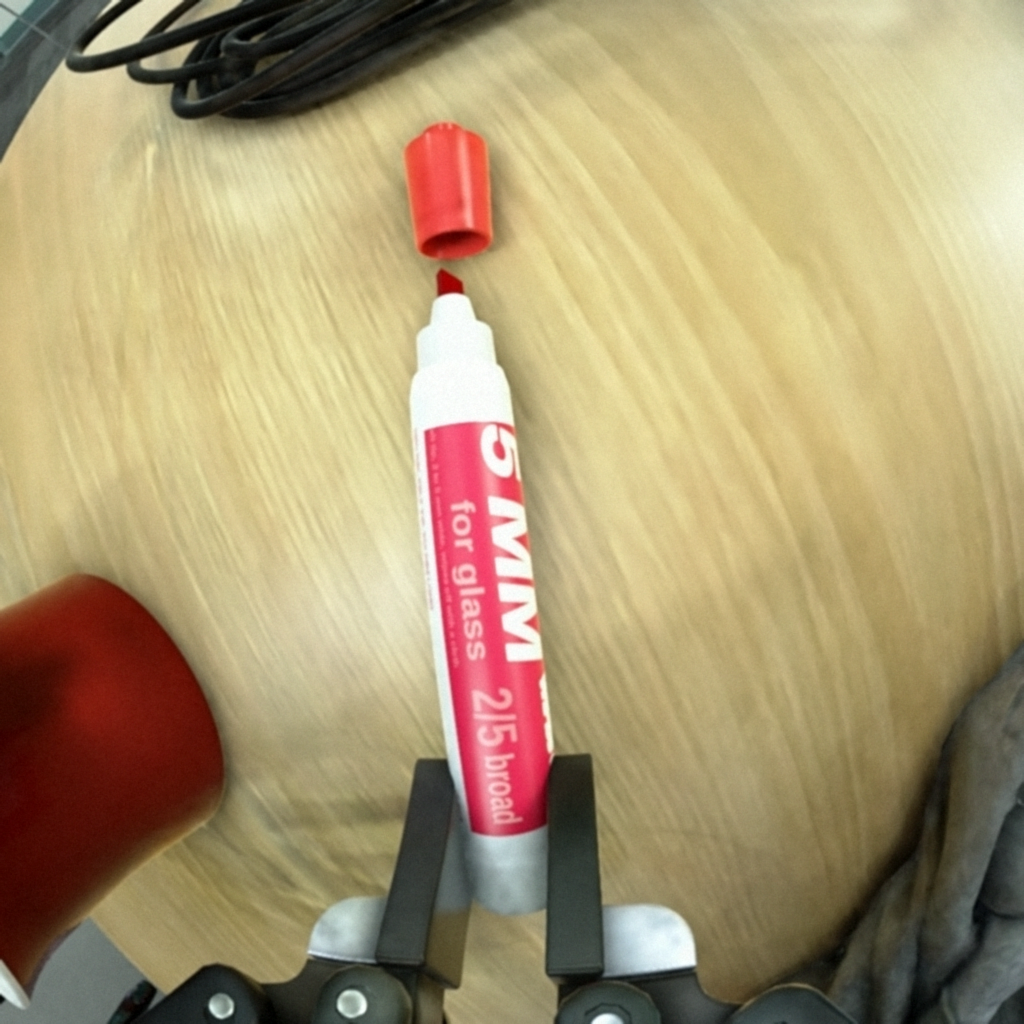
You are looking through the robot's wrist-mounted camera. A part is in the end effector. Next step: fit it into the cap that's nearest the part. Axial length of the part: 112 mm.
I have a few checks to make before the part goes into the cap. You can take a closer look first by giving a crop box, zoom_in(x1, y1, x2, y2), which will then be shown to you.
zoom_in(270, 170, 640, 540)
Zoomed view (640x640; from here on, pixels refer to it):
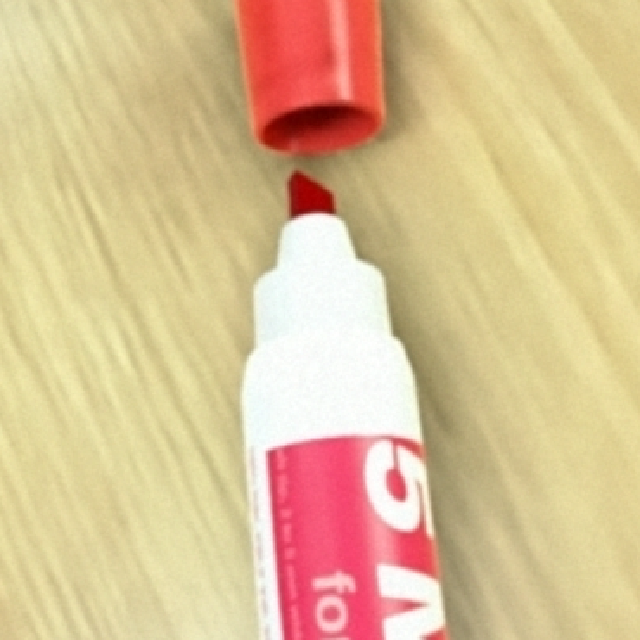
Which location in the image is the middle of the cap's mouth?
[318, 130]
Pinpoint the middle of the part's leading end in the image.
[302, 176]
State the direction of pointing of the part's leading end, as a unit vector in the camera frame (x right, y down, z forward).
[-0.11, -0.99, 0.08]
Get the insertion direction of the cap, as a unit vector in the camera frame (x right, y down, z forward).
[-0.11, -0.99, -0.10]
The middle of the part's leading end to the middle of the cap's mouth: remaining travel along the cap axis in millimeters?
9 mm
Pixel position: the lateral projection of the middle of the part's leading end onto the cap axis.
[325, 198]
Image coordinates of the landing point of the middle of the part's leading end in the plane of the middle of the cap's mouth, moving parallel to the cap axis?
[295, 103]
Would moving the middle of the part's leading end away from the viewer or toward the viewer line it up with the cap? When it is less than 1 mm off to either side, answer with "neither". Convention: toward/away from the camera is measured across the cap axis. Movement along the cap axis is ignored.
Away
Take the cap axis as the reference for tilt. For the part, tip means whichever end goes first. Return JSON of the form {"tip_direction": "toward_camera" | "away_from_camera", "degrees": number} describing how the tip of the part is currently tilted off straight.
{"tip_direction": "away_from_camera", "degrees": 10}
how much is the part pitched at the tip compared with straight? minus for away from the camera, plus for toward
-10°
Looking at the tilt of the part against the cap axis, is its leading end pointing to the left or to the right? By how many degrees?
Right, 1 deg
